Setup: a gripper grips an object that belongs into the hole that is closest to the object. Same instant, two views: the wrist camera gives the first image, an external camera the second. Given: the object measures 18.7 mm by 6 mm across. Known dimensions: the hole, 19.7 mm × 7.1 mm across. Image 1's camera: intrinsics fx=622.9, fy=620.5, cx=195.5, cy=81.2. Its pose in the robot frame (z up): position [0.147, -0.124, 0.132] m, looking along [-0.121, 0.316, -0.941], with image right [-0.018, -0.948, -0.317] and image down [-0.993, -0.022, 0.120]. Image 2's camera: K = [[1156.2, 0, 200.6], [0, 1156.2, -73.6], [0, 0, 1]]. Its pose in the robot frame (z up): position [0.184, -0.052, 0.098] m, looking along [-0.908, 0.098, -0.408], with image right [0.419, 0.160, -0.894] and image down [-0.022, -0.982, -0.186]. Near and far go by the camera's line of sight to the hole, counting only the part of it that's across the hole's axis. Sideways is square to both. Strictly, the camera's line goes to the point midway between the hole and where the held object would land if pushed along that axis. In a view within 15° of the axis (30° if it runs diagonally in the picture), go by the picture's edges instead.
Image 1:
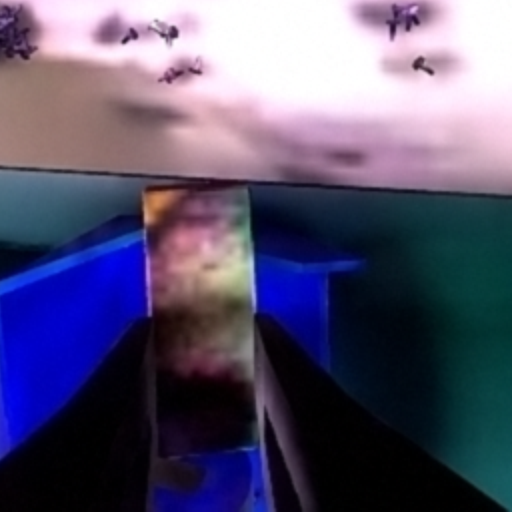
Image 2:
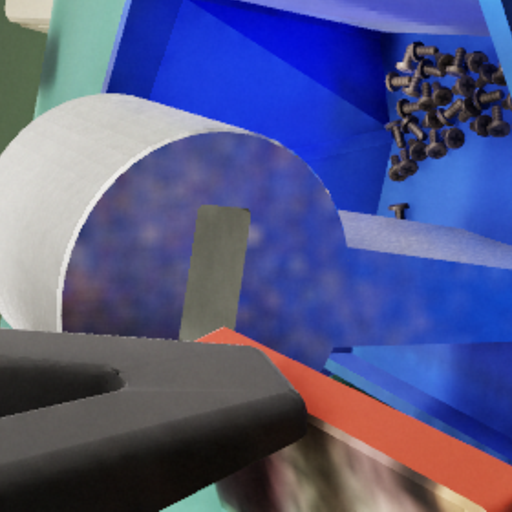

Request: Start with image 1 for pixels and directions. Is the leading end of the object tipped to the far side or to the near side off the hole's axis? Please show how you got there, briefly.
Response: If it were straight, the object would be seen about 53° from end-on
It's seen about 57° from end-on
Its tail end leans 57 - 53 = 4° to the far side, so its leading end points to the near side
Final answer: near side
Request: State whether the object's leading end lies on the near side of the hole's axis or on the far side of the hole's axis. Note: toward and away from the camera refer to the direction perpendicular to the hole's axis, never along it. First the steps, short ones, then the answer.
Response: Image 1: leading end at [207, 445], hole at [152, 469]
Image 2: leading end at [221, 415], hole at [213, 291]
Let g be the gap along the axis, d the offset away from image 1's camera, and s the offset to the right in image 1
s ≈ 10.1 mm
In image 1 it looks 3.1 mm out along the axis: 0.78 g + 0.63 d - 0.03 s = 3.1
In image 2 it looks 10.7 mm across the axis (down is positive): -0.7 d + 0.71 s = 10.7
Solving: g = 8.4 mm, d = -5.0 mm
Final answer: near side
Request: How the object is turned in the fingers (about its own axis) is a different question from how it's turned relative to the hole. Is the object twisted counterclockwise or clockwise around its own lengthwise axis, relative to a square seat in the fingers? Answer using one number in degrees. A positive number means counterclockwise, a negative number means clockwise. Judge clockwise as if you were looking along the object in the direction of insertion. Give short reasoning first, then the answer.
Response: Across its leading end, its midline runs from [155, 450] to [258, 439]
Square in the fingers, that would run from [155, 447] to [259, 442]
So it's rolled about 6° counterclockwise
Final answer: 6
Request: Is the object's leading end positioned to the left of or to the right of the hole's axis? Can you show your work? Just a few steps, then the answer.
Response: Leading end at [207, 445], hole at [152, 469]
Gap along the axis ≈ 8.3 mm
Pushed straight in, it lands at [207, 487]
Its miss has a component of 54.7 px right
Scale that way ≈ 5.42 px/mm
Offset = 54.7 / 5.42 = 10.1 mm
Final answer: right
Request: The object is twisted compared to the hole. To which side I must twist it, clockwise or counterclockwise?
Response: Clockwise
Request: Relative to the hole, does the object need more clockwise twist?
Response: Yes.
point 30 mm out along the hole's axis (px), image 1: [148, 319]
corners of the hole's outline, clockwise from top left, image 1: [113, 446], [208, 467], [196, 495], [96, 472]
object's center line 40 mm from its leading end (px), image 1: [197, 225]
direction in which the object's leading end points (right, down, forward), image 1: [0.04, 1.00, 0.04]
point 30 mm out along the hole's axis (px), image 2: [350, 376]
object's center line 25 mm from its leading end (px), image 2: [360, 501]
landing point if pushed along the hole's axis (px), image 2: [189, 388]
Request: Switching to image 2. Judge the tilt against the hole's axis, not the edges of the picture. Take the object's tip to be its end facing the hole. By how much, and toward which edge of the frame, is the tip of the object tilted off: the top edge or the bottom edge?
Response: 4° toward the bottom edge
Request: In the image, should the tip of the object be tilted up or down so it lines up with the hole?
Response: up
